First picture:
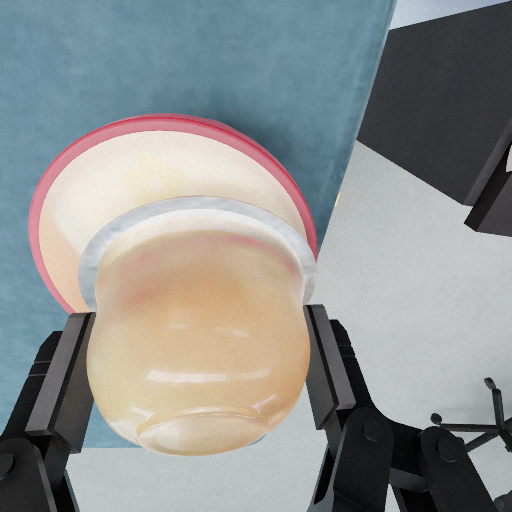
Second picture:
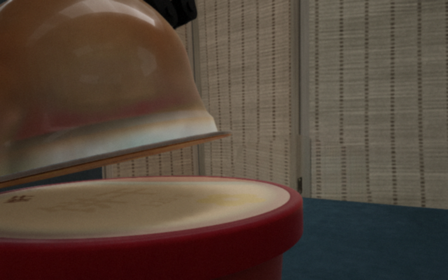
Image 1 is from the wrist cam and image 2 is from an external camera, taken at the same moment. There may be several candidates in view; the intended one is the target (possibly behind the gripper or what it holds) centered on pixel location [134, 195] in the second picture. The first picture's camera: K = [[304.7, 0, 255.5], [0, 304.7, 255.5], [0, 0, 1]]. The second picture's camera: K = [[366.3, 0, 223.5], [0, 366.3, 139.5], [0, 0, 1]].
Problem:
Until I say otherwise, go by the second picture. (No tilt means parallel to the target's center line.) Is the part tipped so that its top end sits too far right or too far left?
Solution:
left

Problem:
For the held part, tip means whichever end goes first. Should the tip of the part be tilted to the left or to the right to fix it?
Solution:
The tip should be tilted to the left.

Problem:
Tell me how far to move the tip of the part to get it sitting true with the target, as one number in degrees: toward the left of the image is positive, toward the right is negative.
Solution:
10.6°

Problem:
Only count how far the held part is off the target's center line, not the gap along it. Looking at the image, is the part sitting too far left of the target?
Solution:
Yes

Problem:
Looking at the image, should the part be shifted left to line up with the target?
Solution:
No

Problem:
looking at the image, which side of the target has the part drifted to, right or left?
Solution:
left

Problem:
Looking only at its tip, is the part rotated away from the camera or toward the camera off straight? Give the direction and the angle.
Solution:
Toward the camera, 5.1°

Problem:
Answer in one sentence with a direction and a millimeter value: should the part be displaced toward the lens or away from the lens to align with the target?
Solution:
It should be displaced 3.6 mm away from the lens.
